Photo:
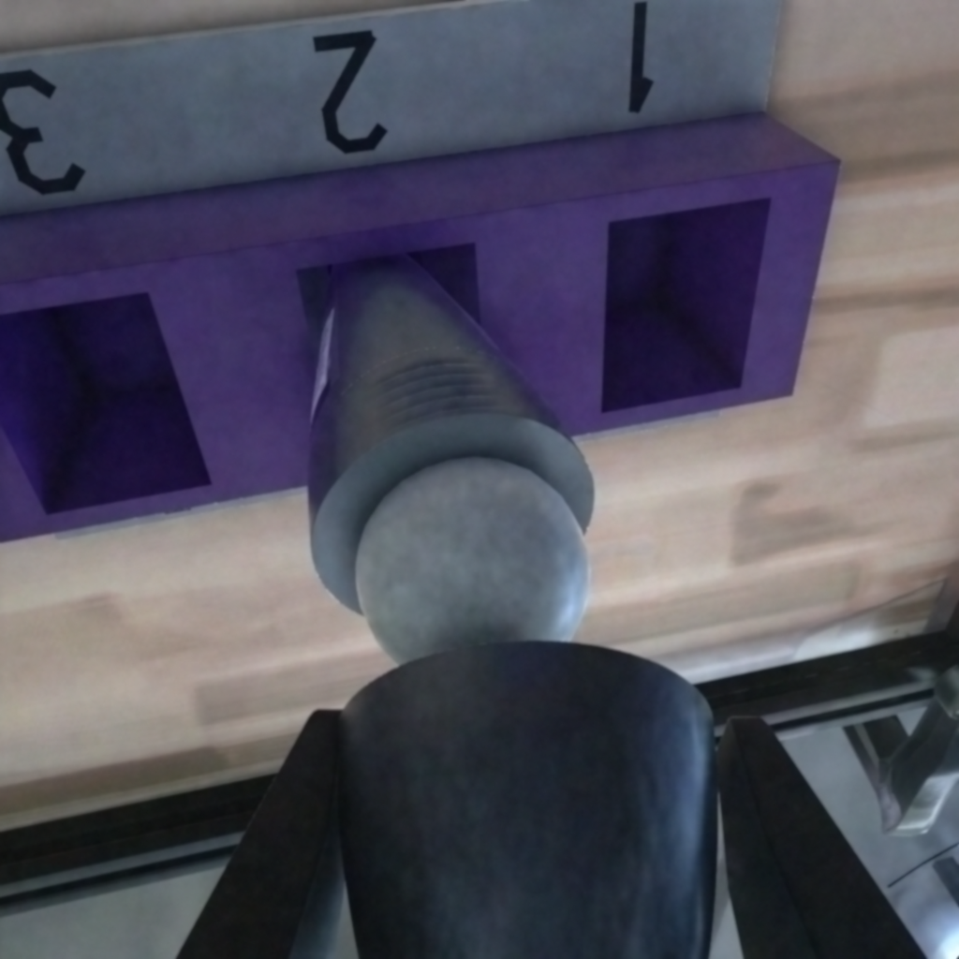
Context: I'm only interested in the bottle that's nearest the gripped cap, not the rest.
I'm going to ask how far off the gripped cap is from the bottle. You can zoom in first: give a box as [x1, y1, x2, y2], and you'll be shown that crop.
[230, 429, 760, 959]
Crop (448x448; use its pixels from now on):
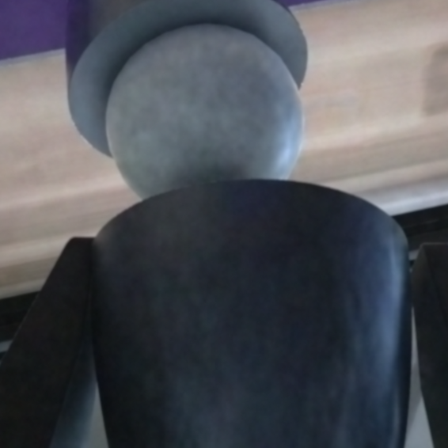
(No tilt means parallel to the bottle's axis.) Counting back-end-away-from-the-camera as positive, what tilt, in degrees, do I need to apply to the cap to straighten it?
-6 degrees
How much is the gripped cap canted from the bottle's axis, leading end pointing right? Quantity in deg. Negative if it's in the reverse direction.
14
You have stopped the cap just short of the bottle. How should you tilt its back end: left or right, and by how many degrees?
Right, 14°
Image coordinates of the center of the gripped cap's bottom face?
(247, 262)
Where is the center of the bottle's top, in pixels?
(229, 197)
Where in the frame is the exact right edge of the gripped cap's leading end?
(407, 249)
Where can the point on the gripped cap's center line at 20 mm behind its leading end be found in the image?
(253, 413)
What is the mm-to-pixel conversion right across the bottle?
6.5
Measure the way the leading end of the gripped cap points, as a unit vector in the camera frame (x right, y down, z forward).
[0.00, -0.73, 0.68]
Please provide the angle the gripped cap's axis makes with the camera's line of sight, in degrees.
64 deg
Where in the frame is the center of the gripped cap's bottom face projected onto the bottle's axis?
(249, 260)
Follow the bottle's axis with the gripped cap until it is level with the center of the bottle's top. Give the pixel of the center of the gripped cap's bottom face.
(228, 199)
